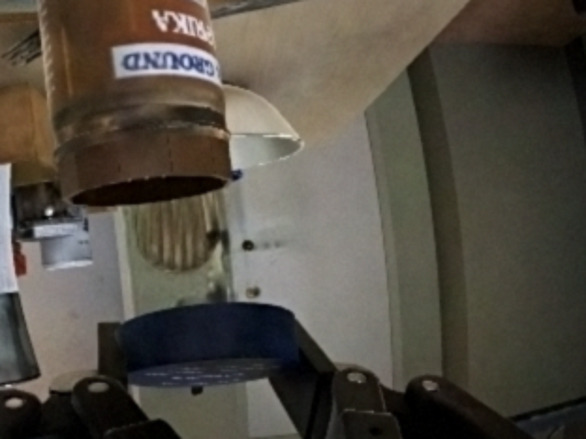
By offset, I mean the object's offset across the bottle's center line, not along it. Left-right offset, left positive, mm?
-11.4 mm

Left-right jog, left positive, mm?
11.4 mm

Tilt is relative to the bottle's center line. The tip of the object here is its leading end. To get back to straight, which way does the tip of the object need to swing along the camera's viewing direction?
Toward the camera

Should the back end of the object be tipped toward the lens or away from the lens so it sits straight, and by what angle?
Away from the lens, 19.2°

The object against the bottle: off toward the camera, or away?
away

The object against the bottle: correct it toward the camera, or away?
toward the camera
